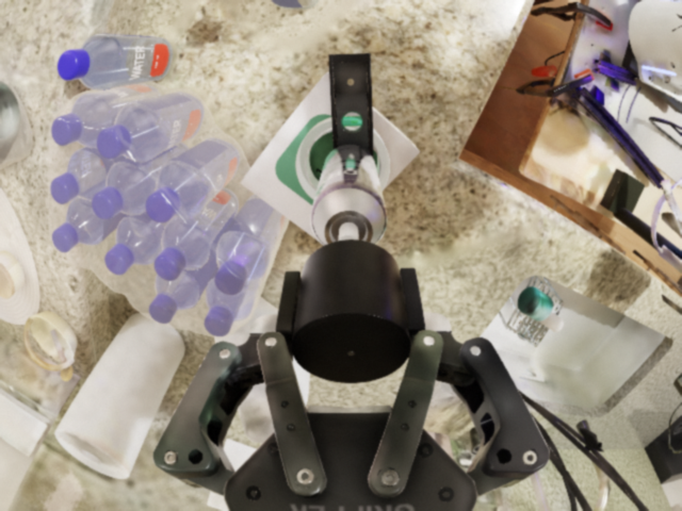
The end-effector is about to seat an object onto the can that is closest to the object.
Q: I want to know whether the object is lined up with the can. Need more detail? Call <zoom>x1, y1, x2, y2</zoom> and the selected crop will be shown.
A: <zoom>280, 210, 420, 350</zoom>
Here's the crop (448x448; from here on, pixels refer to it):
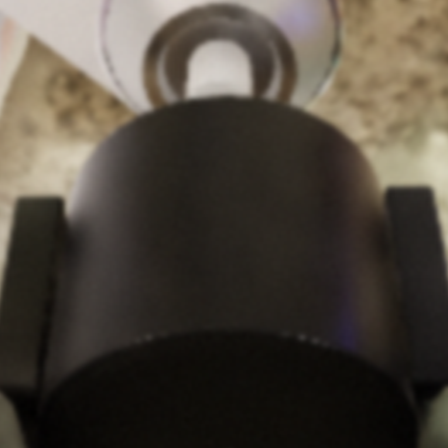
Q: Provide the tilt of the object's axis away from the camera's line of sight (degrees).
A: 42
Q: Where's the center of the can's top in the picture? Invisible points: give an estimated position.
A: (218, 108)
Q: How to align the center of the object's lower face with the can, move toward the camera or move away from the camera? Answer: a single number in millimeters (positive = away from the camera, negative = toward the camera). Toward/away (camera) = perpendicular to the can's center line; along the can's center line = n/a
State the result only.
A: -6.1
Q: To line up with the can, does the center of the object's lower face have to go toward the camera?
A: Yes
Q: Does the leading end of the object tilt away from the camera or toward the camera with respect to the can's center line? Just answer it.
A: Toward
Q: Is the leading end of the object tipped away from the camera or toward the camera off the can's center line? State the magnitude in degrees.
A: 8 degrees toward
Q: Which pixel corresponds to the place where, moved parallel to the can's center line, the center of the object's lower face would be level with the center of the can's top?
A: (227, 137)
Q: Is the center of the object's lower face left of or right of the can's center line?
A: Right
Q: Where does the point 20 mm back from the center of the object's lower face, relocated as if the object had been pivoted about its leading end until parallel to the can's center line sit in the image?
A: (226, 296)
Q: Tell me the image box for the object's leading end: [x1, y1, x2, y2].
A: [69, 95, 384, 327]
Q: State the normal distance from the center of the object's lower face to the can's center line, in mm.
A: 6.3
